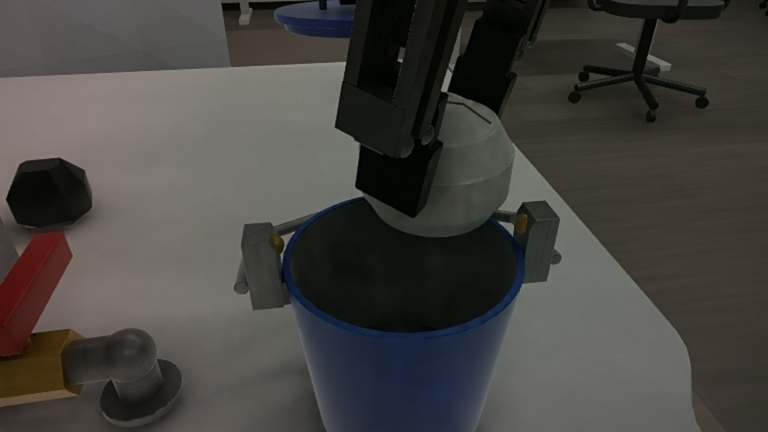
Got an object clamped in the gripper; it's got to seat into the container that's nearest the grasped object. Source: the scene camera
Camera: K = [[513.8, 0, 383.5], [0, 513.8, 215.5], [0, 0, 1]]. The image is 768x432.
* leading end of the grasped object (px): (432, 203)
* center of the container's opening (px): (402, 251)
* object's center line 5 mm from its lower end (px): (433, 189)
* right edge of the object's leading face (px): (492, 205)
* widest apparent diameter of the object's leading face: 120 px
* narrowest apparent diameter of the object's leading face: 67 px
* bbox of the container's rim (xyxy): [288, 195, 517, 333]
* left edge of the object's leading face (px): (372, 200)
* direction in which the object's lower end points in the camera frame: [0.00, 0.81, 0.58]
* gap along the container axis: 1.4 mm
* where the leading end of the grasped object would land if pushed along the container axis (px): (432, 207)
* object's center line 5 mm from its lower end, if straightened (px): (433, 189)
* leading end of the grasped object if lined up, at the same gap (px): (402, 247)

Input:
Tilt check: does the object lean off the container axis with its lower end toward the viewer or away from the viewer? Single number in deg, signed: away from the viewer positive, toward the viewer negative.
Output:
+3

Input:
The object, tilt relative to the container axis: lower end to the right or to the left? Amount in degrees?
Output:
0°

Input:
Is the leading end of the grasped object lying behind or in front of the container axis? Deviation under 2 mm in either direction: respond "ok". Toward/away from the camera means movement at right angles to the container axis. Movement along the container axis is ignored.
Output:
behind

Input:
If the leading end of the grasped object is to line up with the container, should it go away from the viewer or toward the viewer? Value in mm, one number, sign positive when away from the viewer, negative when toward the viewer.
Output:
-24.2
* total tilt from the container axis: 3°
